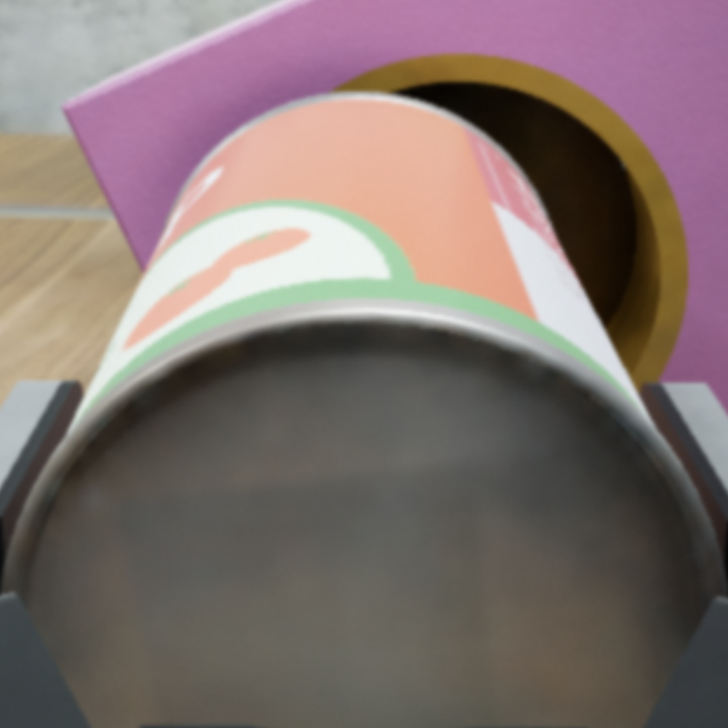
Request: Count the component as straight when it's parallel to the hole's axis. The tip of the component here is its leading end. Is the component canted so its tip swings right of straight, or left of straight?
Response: Left

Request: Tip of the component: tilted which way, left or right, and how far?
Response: 4° to the left

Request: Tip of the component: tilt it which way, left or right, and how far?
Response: 4° to the right

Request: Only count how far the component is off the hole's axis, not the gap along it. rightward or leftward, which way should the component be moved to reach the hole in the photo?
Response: rightward

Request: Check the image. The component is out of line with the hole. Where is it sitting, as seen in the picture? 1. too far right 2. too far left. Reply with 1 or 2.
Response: 2

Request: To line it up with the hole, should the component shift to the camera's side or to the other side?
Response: the camera's side

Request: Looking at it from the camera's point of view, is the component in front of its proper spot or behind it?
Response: behind
